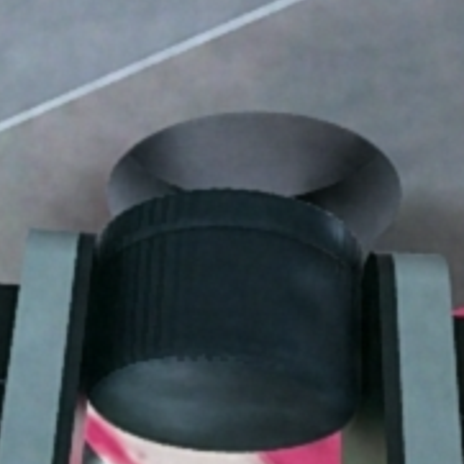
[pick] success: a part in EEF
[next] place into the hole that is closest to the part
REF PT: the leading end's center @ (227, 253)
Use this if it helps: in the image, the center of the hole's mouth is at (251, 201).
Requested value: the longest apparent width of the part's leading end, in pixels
268
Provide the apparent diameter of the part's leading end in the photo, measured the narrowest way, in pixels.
126
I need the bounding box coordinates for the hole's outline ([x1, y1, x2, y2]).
[106, 112, 401, 274]
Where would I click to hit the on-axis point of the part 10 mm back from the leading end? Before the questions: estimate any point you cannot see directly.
(224, 338)
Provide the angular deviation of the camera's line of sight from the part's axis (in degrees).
62
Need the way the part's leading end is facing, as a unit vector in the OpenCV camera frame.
[0.10, -0.90, 0.42]
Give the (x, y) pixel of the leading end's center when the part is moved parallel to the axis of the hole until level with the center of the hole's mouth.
(229, 190)
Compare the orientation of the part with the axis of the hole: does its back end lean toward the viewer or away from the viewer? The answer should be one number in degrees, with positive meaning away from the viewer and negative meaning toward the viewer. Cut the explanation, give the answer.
3
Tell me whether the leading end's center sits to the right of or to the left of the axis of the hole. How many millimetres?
2 mm left
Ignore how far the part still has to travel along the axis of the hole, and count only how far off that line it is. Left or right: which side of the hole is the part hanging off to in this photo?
left
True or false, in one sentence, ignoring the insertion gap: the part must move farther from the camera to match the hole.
True, it must move farther from the camera.
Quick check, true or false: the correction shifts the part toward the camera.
False
